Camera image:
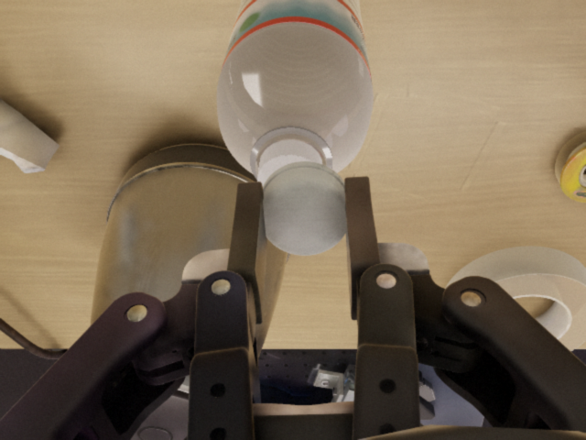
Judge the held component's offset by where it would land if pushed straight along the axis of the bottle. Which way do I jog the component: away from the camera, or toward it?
away
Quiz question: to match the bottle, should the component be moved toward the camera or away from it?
Away from it
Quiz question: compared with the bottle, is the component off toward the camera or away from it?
Toward it
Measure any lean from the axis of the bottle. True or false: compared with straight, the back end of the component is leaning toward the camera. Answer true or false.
true
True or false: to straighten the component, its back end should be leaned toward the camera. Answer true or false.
false
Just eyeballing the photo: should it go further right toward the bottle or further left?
It should go further left.
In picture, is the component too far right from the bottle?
Yes
